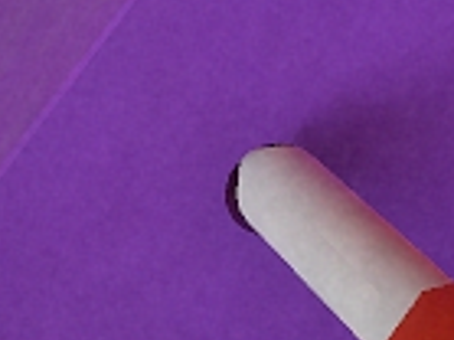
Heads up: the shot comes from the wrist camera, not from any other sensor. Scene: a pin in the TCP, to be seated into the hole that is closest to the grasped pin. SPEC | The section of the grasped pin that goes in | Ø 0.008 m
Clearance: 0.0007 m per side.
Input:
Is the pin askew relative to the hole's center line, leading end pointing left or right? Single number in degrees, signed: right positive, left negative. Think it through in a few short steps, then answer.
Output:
Leading end at (258, 167)
30 mm back along its center line: (387, 292)
If it were straight, that would be at (358, 322)
The difference has a component of 29.7 px right
At about 12.62 px/mm, that's 29.7 / 12.62 = 2.4 mm
Its rear end leans asin(2.4 / 30) = 5° that way, so its leading end points left
=> -5
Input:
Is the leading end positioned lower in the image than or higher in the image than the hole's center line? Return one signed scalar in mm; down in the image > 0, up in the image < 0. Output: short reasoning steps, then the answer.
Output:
Leading end at (258, 167), hole at (274, 189)
Gap along the axis ≈ 5.1 mm
Pushed straight in, it lands at (244, 145)
Its miss has a component of 48.0 px up in the image
Scale that way ≈ 9.8 px/mm
Offset = 48.0 / 9.8 = 4.9 mm
=> -4.9
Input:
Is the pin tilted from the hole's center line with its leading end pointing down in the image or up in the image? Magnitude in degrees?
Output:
down, 4°
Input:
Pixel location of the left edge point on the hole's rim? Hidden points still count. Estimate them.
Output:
(225, 196)
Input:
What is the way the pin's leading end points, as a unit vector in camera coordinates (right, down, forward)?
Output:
[-0.37, -0.31, 0.87]
